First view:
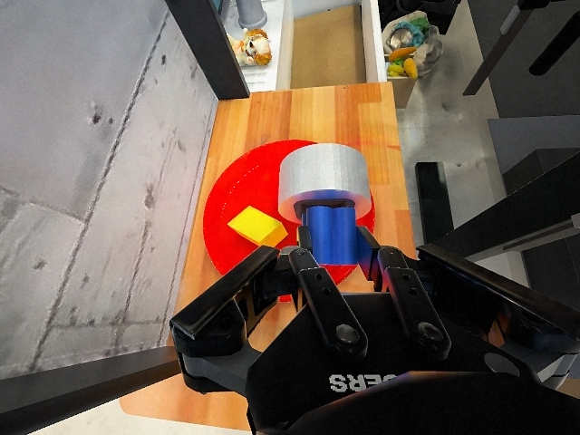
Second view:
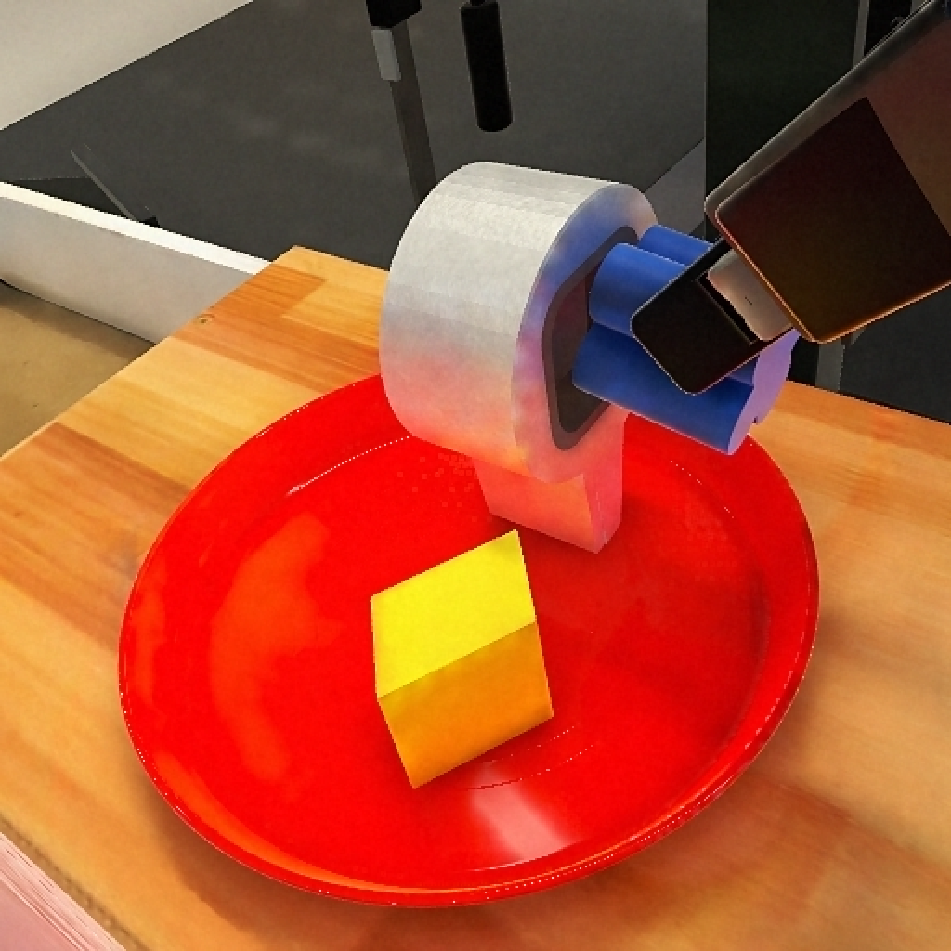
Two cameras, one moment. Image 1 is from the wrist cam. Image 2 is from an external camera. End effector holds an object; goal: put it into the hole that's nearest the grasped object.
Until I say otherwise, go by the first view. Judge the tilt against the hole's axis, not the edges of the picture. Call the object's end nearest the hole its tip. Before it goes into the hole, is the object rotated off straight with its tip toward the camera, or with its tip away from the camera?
It's rotated with its tip toward the camera.
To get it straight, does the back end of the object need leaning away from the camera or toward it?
Toward the camera
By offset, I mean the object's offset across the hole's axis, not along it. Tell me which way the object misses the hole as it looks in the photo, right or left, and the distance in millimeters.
Right, 3 millimeters
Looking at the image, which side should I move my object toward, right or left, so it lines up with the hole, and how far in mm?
Left, 3 mm
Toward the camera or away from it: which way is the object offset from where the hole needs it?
Toward
